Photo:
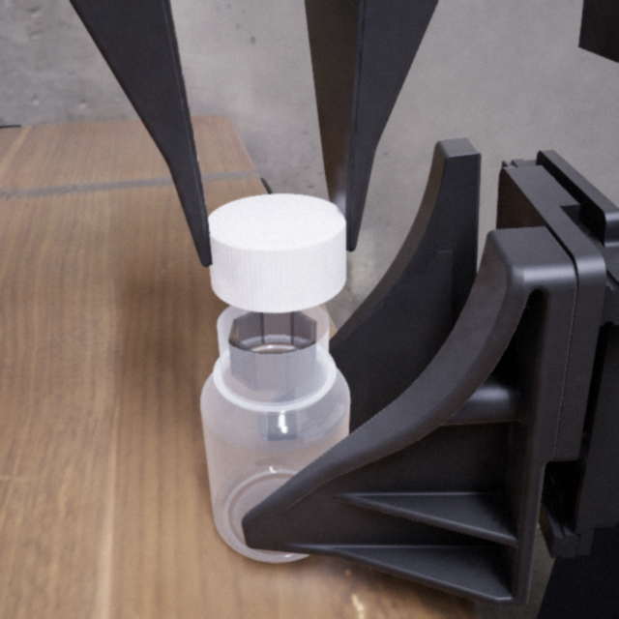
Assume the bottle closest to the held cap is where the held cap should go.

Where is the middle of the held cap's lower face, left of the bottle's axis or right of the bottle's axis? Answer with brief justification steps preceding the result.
Bottom at [278, 278], bottle at [273, 329]
Gap along the axis ≈ 15.2 mm
Pushed straight on, it lands at [280, 324]
Its miss has a component of 7.3 px right
Scale that way ≈ 3.48 px/mm
Offset = 7.3 / 3.48 = 2.1 mm
Answer: Right

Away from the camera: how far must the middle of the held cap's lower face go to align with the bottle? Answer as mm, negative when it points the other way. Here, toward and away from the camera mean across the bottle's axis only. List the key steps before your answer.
Bottom at [278, 278], bottle at [273, 329]
Gap along the axis ≈ 15.2 mm
Pushed straight on, it lands at [280, 324]
Its miss has a component of 4.2 px farther from the camera
Scale that way ≈ 1.87 px/mm
Offset = 4.2 / 1.87 = 2.2 mm
Answer: -2.2

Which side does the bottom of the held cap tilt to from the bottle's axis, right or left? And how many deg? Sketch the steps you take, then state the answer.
Bottom at [278, 278]
10 mm back along its center line: [277, 245]
If it were straight, that would be at [277, 245]
The difference has a component of 0.7 px left
At about 3.74 px/mm, that's 0.7 / 3.74 = 0.2 mm
Its rear end leans asin(0.2 / 10) = 1° that way, so its bottom points right
Answer: 1 degree right

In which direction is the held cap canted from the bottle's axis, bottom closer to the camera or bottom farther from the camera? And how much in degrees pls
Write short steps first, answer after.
If it were straight, the held cap would be seen about 62° from end-on
It's seen about 62° from end-on
Its rear end leans 62 - 62 = 0°
Answer: 0 degrees
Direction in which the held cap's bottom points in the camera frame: [0.02, 0.86, 0.52]
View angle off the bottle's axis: 57 degrees
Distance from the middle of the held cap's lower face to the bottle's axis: 3.1 mm
